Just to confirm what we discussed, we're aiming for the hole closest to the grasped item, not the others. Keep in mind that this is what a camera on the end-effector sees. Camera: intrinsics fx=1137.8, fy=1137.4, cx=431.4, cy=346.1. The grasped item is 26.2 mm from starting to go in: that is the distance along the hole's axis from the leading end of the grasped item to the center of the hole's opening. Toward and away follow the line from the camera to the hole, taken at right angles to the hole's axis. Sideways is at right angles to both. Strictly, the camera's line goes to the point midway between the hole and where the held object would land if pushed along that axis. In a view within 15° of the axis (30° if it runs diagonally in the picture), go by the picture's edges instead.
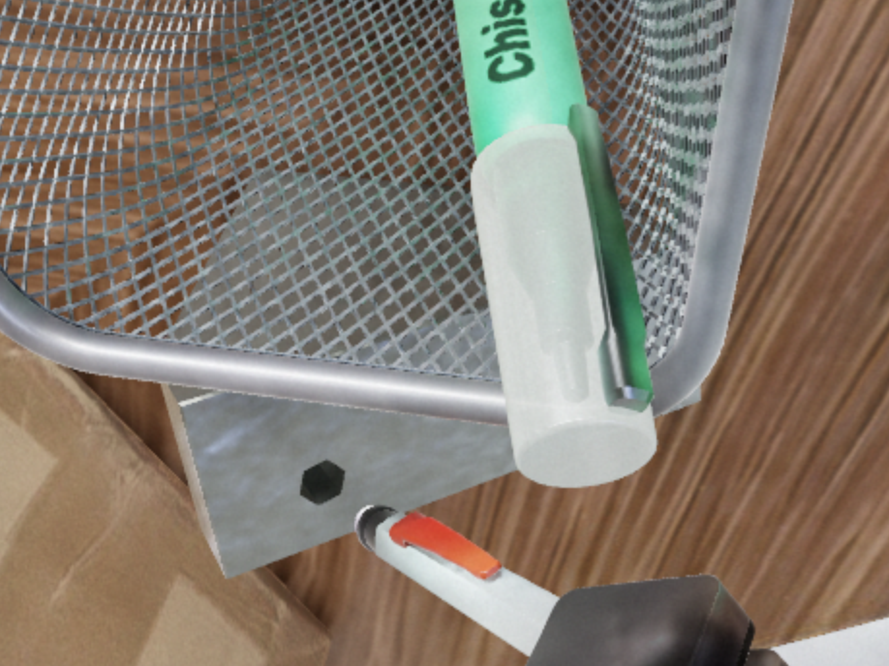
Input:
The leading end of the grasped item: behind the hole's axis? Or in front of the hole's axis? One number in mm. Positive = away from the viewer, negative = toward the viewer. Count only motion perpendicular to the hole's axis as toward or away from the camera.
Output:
-5.0
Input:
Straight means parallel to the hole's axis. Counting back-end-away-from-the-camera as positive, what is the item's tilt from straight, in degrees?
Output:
-14 degrees
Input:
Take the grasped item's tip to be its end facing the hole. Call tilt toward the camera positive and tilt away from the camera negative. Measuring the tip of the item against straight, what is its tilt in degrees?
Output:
-14°
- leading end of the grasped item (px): [371, 523]
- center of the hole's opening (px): [322, 482]
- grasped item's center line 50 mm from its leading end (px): [509, 606]
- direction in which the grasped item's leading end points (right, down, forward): [-0.40, -0.07, 0.91]
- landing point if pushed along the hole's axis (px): [320, 456]
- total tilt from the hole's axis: 16 degrees
